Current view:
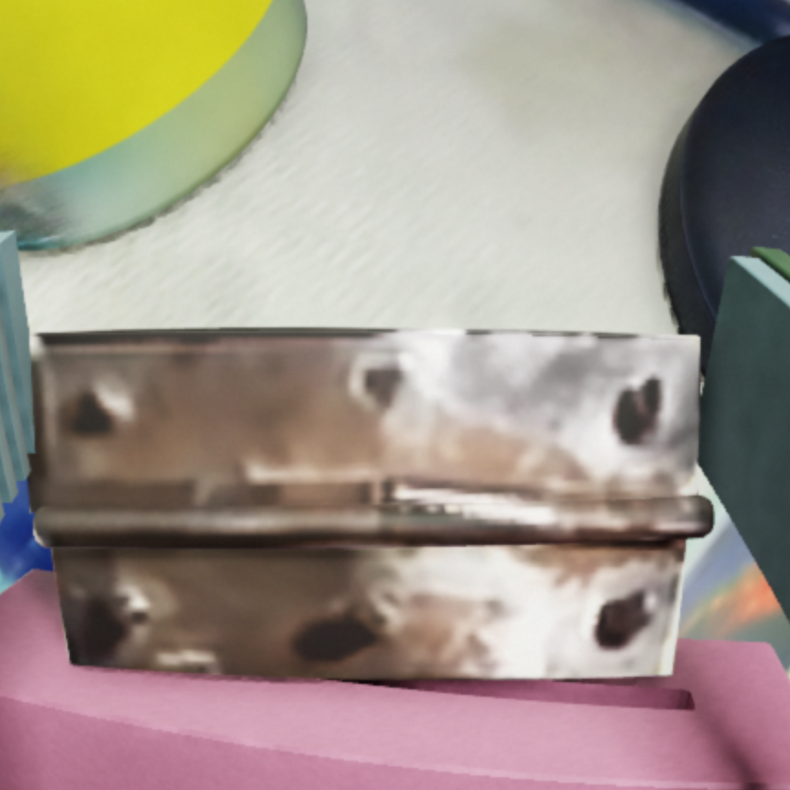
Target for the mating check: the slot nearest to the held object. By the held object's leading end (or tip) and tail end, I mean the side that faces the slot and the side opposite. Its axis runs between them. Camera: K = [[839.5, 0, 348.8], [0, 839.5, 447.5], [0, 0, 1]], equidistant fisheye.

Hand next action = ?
Roll the held object 10.2 degrees clockwise, as seen from its tail end. Shift the held object 3 mm away from the viewer. Then push it straight in.
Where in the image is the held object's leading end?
(373, 679)
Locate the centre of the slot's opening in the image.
(376, 674)
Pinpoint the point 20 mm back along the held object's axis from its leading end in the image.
(380, 513)
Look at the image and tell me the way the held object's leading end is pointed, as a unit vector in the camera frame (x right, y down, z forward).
[-0.03, 0.97, 0.25]
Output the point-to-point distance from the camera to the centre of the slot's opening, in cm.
9.9 cm
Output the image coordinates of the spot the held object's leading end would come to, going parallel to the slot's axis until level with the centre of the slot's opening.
(373, 686)
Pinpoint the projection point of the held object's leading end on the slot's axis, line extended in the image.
(376, 668)
